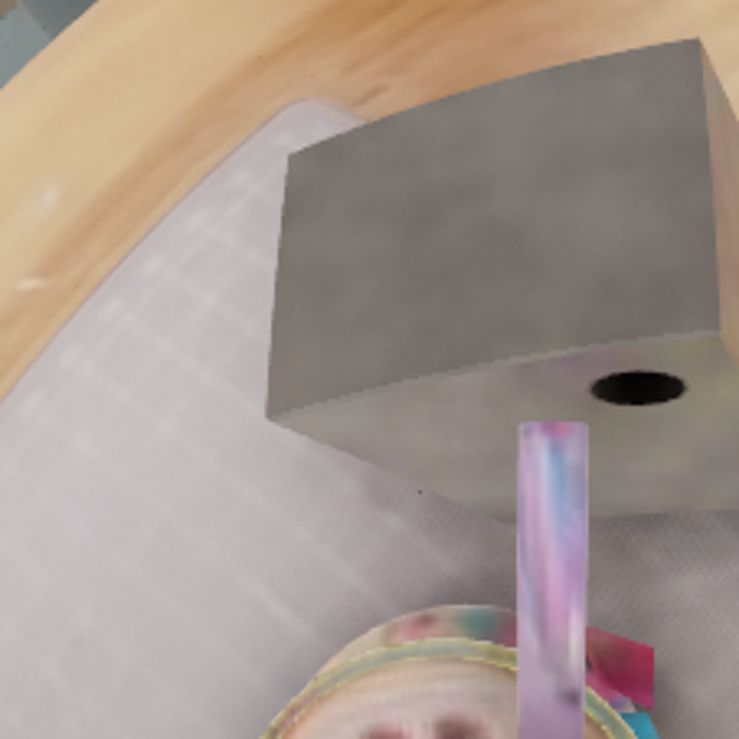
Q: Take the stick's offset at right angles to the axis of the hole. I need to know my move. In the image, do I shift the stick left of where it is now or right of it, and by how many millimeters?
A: Right of it, 7 mm
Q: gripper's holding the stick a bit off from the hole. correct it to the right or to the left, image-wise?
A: to the right
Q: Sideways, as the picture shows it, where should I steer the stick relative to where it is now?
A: Further right
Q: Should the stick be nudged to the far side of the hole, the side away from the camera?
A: Yes
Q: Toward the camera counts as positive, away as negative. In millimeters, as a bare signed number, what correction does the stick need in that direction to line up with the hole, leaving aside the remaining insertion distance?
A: -3
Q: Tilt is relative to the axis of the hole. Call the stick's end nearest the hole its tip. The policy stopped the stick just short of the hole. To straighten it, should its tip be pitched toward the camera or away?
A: Its tip should be pitched away from the camera.
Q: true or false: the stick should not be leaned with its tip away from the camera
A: false
